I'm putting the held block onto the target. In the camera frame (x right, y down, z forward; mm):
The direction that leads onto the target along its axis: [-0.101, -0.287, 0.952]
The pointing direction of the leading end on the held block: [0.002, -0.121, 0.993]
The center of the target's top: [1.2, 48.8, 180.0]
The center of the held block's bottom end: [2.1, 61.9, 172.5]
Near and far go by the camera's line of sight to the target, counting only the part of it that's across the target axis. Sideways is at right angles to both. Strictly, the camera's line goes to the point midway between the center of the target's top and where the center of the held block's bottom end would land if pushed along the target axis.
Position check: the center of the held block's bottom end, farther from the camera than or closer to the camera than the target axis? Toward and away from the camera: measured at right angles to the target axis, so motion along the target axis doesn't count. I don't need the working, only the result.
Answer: Farther

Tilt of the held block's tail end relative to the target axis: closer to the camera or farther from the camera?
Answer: Closer

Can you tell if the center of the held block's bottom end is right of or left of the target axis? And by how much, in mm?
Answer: Left, 1.9 mm

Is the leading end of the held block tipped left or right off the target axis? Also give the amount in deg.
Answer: Right, 4°
